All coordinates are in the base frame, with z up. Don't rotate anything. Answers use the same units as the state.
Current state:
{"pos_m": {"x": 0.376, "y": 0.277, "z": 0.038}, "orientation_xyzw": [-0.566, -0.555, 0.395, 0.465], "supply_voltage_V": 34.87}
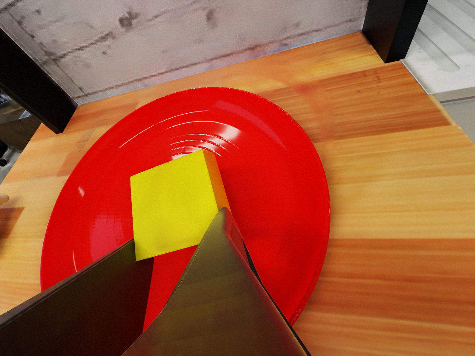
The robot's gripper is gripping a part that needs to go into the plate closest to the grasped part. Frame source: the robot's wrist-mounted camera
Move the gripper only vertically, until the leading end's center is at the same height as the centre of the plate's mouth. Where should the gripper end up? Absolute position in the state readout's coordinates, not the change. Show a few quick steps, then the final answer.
Now at {"x": 0.376, "y": 0.277, "z": 0.038}
Move by {"x": 0.000, "y": 0.000, "z": -0.005}
x: 0.376 + 0.000 = 0.376
y: 0.277 + 0.000 = 0.277
z: 0.038 - 0.005 = 0.033
=> {"x": 0.376, "y": 0.277, "z": 0.033}

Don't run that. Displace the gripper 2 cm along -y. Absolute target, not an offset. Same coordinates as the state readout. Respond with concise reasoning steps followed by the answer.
Now at {"x": 0.376, "y": 0.277, "z": 0.038}
Move by {"x": 0.000, "y": -0.020, "z": 0.000}
x: 0.376 + 0.000 = 0.376
y: 0.277 - 0.020 = 0.257
z: 0.038 + 0.000 = 0.038
=> {"x": 0.376, "y": 0.257, "z": 0.038}
